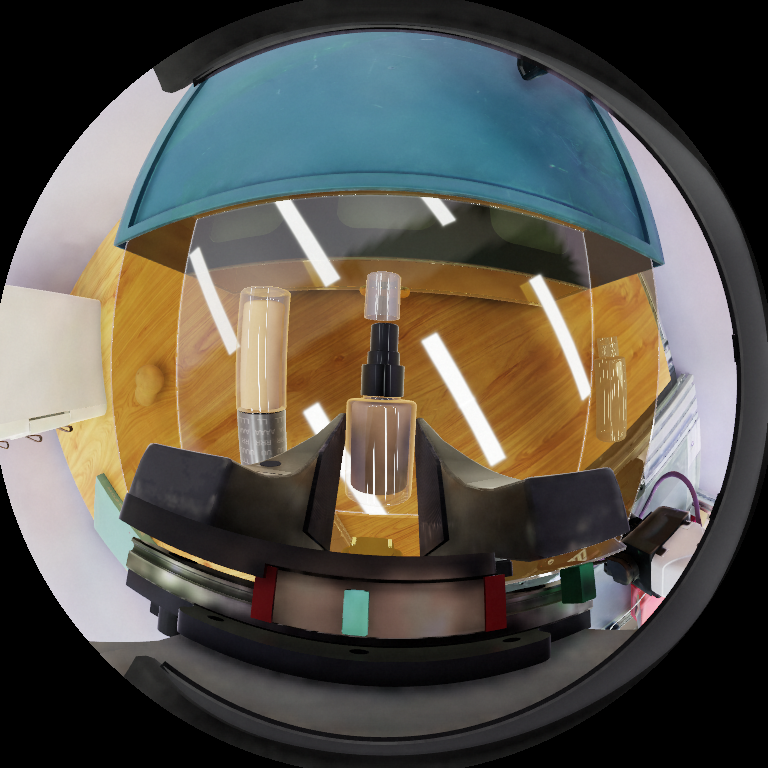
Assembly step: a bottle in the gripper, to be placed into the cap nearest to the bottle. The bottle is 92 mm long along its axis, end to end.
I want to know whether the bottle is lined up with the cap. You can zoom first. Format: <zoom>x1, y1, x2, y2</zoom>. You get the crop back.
<zoom>310, 290, 450, 430</zoom>
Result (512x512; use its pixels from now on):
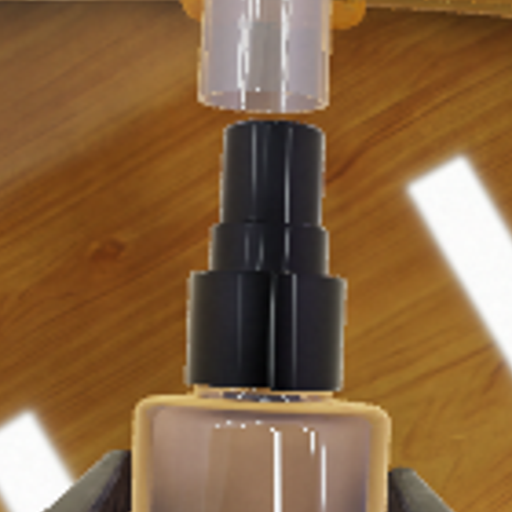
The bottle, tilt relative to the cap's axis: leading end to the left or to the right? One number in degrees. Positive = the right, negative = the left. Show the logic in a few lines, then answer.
Leading end at (274,129)
50 mm back along its center line: (259,472)
If it were straight, that would be at (259,468)
The difference has a component of 0.2 px to the right
At about 6.83 px/mm, that's 0.2 / 6.83 = 0.0 mm
Its rear end leans asin(0.0 / 50) = 0° that way
Final answer: 0
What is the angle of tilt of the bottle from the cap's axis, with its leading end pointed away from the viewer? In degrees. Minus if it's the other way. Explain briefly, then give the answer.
If it were straight, the bottle would be seen about 82° from end-on
It's seen about 78° from end-on
Its rear end leans 82 - 78 = 4° toward the viewer, so its leading end points away from the viewer
Final answer: 4
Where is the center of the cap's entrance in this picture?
(262,102)
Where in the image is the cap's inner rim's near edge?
(262,91)
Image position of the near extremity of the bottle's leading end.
(275,118)
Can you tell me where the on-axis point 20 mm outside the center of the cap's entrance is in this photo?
(257,235)
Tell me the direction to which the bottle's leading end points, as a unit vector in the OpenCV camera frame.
[0.04, -1.00, 0.00]
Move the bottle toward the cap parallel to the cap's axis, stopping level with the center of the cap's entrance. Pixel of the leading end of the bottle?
(275,100)
